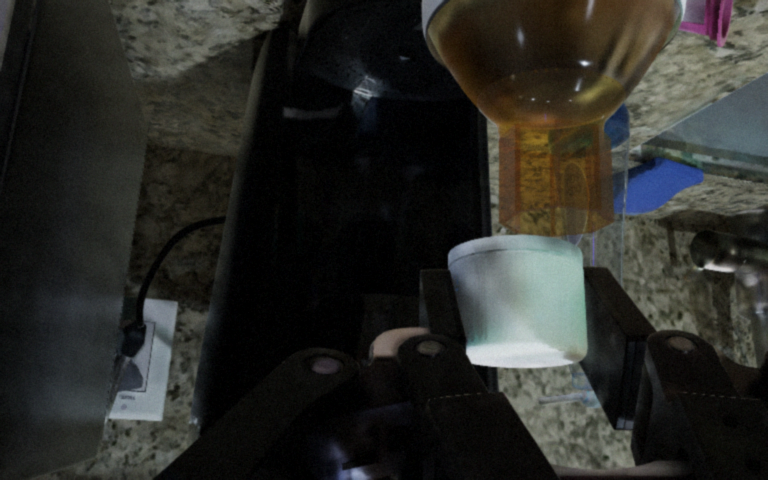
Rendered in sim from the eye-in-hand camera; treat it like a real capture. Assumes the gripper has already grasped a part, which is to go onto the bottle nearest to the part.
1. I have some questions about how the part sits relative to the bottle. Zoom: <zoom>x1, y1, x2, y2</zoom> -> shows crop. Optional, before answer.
<zoom>330, 80, 650, 400</zoom>
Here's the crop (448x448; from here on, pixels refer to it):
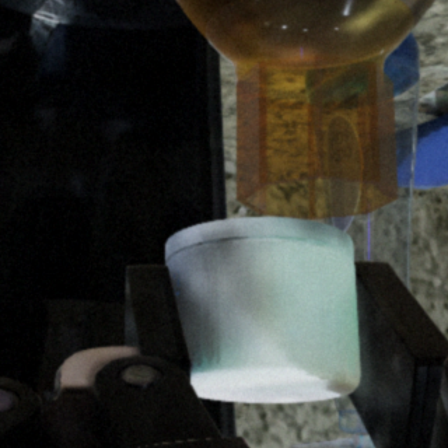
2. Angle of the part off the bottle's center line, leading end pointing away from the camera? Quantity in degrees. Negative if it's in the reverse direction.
+4
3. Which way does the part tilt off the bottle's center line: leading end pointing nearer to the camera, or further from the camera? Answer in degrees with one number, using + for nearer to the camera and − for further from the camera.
-4
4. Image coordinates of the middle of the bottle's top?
(315, 199)
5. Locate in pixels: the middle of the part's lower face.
(257, 245)
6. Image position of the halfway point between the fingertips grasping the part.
(248, 313)
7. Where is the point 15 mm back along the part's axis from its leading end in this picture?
(258, 331)
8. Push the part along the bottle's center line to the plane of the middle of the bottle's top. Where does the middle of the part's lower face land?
(257, 200)
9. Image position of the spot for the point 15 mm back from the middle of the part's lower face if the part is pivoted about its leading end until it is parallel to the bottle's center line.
(257, 332)
